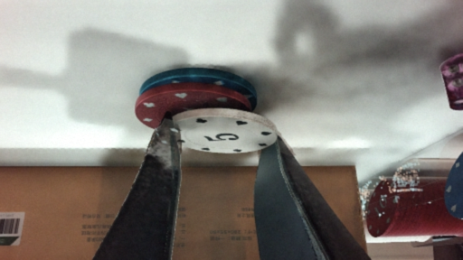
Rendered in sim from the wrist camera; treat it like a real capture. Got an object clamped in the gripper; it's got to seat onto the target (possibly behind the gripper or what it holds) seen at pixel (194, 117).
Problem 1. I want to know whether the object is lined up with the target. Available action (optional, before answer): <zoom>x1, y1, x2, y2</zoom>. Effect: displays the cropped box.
<zoom>100, 0, 350, 250</zoom>
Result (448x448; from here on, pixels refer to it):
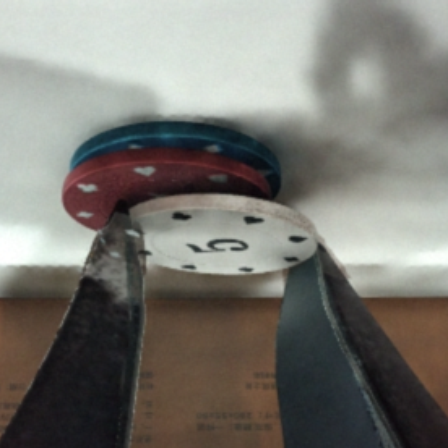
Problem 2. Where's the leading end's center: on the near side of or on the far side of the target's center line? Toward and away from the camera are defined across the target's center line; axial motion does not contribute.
Far side
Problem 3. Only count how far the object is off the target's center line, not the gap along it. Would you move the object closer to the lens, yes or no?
Yes
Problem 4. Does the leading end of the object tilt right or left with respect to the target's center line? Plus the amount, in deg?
Right, 3°
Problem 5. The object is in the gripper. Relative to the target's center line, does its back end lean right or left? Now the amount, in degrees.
Left, 3°
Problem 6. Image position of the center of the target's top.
(168, 209)
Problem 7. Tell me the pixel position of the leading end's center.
(218, 232)
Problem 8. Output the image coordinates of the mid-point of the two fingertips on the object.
(215, 235)
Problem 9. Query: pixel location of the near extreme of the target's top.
(164, 161)
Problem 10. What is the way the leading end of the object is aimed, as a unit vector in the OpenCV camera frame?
[0.04, -0.94, 0.34]
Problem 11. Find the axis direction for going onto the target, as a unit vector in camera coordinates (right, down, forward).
[-0.02, -0.93, 0.36]
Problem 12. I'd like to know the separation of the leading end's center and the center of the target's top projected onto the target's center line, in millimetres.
2 mm
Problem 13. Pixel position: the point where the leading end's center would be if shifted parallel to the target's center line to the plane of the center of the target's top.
(218, 222)
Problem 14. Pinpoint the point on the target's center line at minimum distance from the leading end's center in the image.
(168, 220)
